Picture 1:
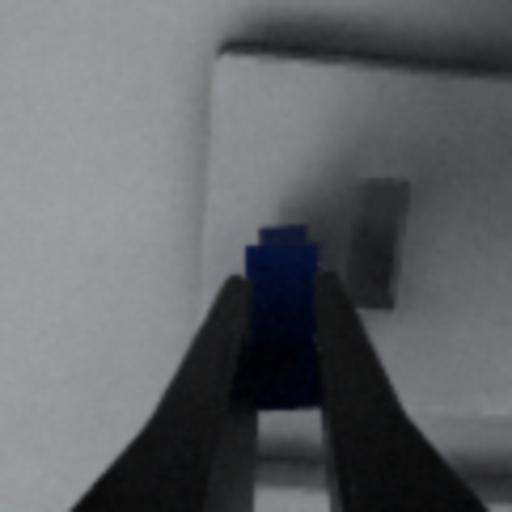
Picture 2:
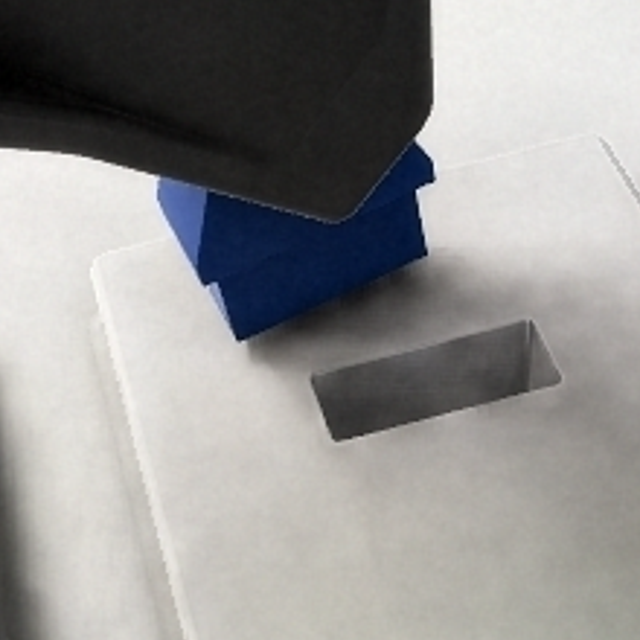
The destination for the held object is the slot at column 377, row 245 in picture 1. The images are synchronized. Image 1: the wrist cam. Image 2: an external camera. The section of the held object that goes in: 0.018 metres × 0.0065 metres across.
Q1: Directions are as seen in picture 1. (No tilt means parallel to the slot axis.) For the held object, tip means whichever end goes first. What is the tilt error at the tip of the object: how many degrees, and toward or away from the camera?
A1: 7° toward the camera

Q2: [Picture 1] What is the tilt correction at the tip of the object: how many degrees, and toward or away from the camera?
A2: 7° away from the camera

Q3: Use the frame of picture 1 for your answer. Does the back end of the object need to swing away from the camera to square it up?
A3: No

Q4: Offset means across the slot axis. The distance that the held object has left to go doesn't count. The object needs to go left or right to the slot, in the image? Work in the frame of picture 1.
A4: Right

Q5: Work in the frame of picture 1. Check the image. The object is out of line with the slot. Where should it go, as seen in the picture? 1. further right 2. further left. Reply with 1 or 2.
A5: 1

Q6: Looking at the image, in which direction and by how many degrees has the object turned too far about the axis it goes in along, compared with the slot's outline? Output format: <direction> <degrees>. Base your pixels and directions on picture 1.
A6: counterclockwise 8

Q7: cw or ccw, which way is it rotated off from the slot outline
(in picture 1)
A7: ccw

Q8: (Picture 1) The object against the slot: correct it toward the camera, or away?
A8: toward the camera

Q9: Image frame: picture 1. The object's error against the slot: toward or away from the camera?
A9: Away

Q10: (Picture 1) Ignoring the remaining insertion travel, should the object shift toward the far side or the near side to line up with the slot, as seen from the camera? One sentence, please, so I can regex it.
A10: It should shift toward the near side.
